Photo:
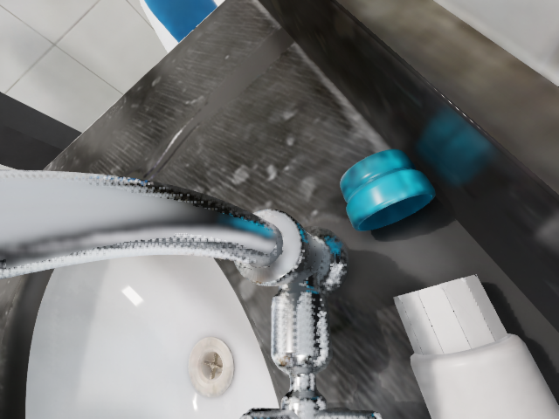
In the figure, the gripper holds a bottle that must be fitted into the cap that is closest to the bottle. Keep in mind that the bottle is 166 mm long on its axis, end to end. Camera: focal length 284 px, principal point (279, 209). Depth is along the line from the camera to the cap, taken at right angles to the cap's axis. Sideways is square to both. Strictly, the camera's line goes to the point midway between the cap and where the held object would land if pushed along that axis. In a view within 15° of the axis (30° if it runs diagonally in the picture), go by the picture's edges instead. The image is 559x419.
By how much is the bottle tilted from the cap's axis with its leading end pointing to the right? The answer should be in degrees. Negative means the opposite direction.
3

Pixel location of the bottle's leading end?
(432, 286)

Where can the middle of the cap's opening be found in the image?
(394, 213)

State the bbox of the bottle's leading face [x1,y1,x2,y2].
[392, 273, 475, 297]

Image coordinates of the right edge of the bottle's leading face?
(476, 273)

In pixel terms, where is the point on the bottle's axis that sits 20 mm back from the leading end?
(455, 336)

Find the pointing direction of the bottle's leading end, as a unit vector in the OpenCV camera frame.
[-0.25, -0.89, 0.38]

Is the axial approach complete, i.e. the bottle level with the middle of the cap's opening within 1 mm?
No

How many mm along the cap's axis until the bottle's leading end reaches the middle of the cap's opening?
35 mm

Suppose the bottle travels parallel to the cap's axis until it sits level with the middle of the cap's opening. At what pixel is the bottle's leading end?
(394, 213)

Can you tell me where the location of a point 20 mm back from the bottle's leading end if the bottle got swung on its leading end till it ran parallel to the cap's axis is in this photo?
(458, 335)
